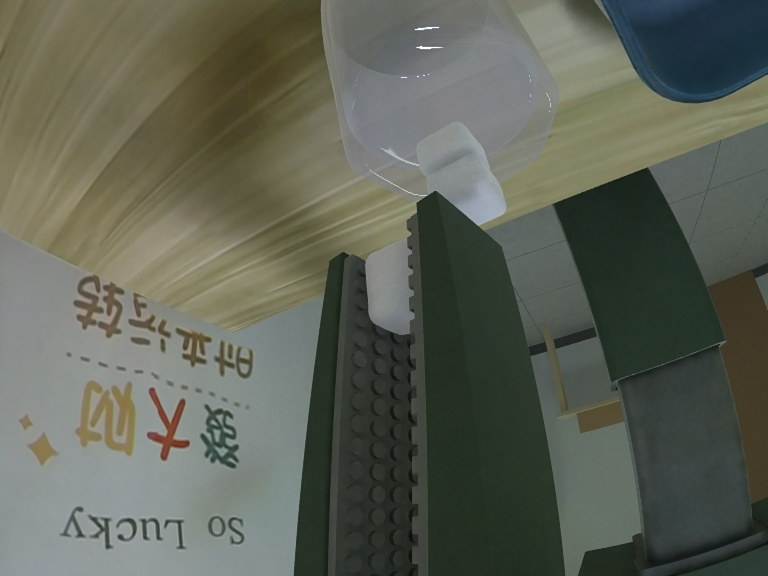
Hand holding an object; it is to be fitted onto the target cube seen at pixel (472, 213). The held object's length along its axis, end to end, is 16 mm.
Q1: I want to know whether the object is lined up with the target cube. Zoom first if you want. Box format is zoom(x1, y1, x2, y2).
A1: zoom(130, 0, 540, 410)
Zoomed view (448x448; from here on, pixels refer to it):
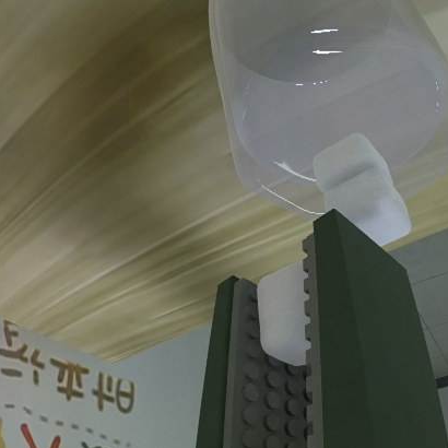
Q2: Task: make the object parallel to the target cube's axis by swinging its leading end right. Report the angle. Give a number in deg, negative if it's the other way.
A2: -1
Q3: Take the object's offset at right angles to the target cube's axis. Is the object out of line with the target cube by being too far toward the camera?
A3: Yes
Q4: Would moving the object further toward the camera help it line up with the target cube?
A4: No
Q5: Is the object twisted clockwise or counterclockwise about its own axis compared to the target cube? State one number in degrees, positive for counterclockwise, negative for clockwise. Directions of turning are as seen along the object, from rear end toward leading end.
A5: -1
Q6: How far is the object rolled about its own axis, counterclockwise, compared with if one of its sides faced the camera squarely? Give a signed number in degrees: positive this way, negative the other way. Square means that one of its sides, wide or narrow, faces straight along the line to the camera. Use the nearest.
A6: 29
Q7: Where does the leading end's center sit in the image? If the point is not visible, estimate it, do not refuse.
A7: (303, 274)
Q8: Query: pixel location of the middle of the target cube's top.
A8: (373, 233)
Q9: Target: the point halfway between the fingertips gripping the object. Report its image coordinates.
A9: (311, 292)
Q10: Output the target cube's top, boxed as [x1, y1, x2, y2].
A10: [330, 203, 413, 258]
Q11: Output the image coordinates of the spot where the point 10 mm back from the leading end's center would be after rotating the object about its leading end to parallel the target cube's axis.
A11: (310, 320)
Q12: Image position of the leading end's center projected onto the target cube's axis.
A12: (387, 285)
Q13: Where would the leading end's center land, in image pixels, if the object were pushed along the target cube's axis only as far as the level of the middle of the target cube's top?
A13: (295, 217)
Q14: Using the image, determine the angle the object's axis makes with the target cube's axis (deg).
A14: 1°
